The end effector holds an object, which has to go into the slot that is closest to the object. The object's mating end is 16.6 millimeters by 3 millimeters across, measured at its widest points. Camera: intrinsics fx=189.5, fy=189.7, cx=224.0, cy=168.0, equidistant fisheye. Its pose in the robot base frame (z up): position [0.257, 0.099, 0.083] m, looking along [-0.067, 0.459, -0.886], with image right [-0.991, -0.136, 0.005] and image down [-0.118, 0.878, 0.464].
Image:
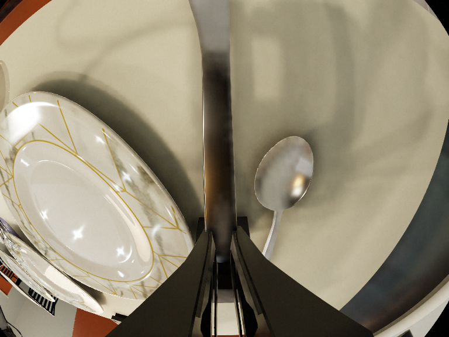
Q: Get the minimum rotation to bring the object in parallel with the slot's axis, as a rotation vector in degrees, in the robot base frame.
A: [-3, 0, 0]
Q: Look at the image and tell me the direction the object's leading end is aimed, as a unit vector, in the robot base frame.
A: [-0.16, 0.99, 0.05]
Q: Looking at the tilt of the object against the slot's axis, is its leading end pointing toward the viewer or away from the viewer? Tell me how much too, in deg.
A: 3° toward
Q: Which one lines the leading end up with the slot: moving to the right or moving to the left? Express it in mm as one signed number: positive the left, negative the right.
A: -1.7
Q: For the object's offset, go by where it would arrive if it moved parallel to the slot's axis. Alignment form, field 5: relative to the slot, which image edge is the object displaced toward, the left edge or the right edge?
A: Left edge
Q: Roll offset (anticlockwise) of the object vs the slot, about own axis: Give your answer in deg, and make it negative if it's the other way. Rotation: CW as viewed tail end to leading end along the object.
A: 3
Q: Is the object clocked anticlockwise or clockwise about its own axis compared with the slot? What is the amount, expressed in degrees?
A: 3° anticlockwise
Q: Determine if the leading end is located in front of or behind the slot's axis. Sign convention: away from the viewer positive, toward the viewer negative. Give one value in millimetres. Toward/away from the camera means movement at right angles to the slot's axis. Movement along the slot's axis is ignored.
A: 3.9
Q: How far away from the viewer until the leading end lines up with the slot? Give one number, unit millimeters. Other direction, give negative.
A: -3.9
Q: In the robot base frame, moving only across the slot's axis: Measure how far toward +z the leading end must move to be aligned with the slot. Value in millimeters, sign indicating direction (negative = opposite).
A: 3.8
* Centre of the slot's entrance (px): [226, 269]
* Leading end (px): [222, 260]
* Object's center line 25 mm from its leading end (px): [220, 230]
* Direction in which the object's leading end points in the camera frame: [0.03, 0.91, 0.42]
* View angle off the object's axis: 37°
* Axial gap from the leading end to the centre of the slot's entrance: 3.1 mm
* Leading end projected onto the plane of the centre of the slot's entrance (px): [222, 263]
